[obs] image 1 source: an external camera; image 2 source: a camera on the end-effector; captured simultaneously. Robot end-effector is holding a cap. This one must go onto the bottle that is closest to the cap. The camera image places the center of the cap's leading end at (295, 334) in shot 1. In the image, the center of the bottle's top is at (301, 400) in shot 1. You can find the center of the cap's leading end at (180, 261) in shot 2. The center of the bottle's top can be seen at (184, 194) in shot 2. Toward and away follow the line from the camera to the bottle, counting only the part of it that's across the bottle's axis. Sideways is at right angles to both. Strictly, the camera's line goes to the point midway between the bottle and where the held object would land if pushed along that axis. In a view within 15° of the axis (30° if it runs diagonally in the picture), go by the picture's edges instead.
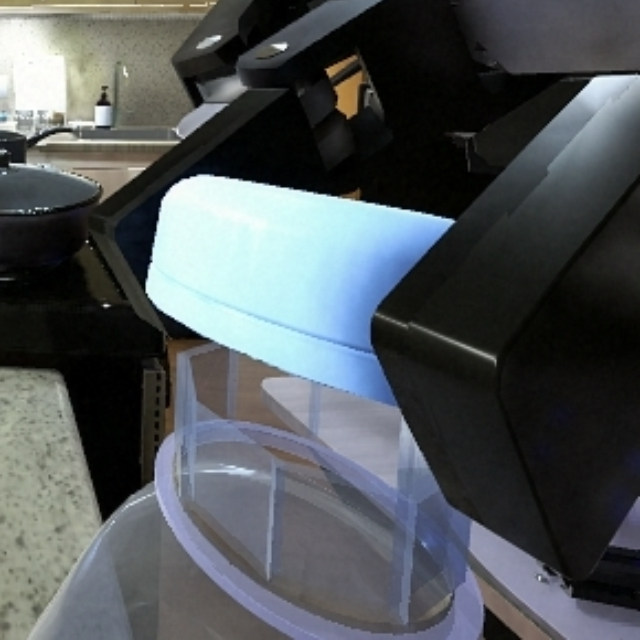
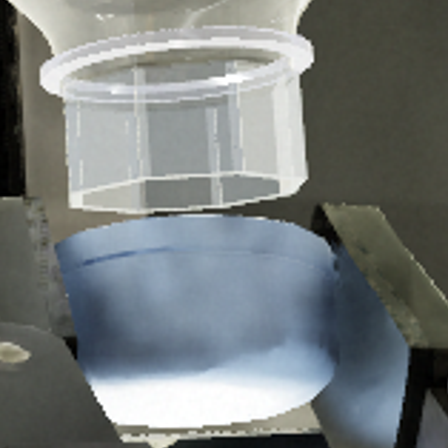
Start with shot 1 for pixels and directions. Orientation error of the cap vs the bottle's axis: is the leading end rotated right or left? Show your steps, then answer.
Leading end at (295, 334)
10 mm back along its center line: (308, 249)
If it were straight, that would be at (299, 251)
The difference has a component of 9.2 px right
At about 10.95 px/mm, that's 9.2 / 10.95 = 0.8 mm
Its rear end leans asin(0.8 / 10) = 5° that way, so its leading end points left
Answer: left
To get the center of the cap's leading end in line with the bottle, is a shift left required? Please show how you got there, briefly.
Leading end at (295, 334), bottle at (301, 400)
Gap along the axis ≈ 7.5 mm
Pushed straight on, it lands at (292, 395)
Its miss has a component of 9.8 px left
Scale that way ≈ 11.16 px/mm
Offset = 9.8 / 11.16 = 0.9 mm
Answer: no
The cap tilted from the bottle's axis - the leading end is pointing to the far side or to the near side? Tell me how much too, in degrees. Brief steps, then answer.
If it were straight, the cap would be seen about 66° from end-on
It's seen about 77° from end-on
Its rear end leans 77 - 66 = 11° to the far side, so its leading end points to the near side
Answer: near side, 11°
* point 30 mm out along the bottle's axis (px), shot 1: (314, 143)
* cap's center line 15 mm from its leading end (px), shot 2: (186, 392)
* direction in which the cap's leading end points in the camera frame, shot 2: [0.02, -0.95, 0.32]
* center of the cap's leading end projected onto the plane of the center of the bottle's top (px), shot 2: (176, 195)
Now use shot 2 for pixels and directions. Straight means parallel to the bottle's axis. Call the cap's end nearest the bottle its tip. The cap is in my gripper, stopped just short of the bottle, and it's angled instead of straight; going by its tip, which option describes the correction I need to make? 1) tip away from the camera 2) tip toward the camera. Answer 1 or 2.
2
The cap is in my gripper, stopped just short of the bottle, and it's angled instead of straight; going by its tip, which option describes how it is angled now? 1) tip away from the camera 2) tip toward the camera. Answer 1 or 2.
1
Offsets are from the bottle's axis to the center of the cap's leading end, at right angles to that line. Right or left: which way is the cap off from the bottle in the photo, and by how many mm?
Left, 0.9 mm
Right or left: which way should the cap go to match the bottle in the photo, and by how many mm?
Right, 0.9 mm
